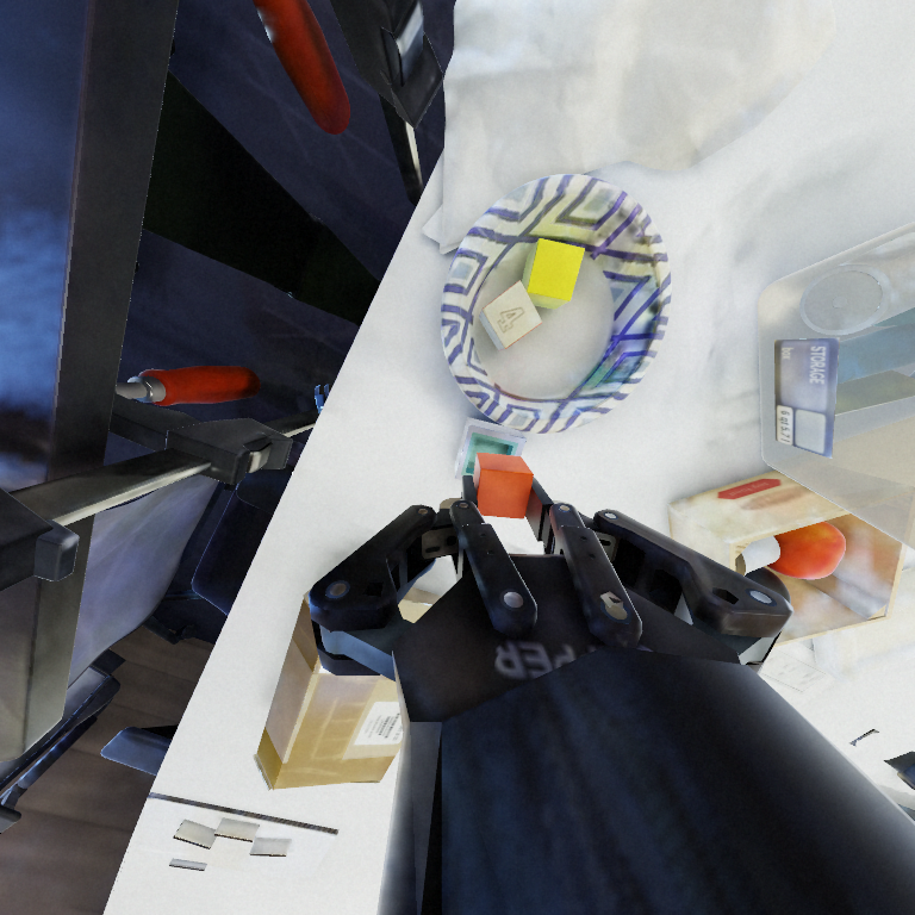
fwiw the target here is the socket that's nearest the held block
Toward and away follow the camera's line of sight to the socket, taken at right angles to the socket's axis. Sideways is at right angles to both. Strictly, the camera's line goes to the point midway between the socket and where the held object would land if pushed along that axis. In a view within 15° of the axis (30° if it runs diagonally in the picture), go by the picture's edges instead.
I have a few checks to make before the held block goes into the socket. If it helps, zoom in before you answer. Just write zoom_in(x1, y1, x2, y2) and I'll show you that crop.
zoom_in(420, 400, 540, 520)
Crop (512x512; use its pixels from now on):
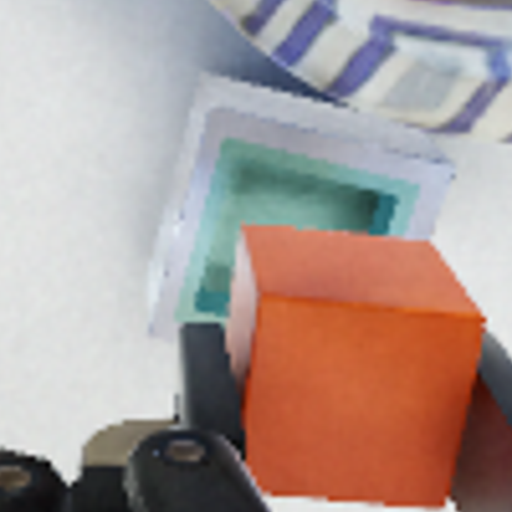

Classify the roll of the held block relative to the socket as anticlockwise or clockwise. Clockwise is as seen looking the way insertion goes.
Anticlockwise

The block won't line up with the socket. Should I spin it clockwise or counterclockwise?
Spin it 8° clockwise.

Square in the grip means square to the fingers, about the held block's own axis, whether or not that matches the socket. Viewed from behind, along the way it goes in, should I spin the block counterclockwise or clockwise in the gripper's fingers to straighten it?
counterclockwise

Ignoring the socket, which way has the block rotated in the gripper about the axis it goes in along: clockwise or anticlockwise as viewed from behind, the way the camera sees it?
clockwise

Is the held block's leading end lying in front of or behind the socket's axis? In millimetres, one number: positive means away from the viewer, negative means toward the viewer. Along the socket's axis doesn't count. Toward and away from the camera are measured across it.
0

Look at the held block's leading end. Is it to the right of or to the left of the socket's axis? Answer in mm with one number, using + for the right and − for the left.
1
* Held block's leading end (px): [323, 318]
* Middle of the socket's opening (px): [294, 253]
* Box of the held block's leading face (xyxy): [216, 220, 434, 411]
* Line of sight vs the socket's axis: 20°
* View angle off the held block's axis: 24°
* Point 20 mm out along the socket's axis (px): [309, 293]
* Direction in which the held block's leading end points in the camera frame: [-0.01, -0.32, 0.95]

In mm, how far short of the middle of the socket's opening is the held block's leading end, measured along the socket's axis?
Can't tell exactly from this far: about 26 to 48 mm. A closer look would settle it.
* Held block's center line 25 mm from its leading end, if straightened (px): [349, 388]
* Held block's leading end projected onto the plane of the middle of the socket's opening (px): [297, 252]
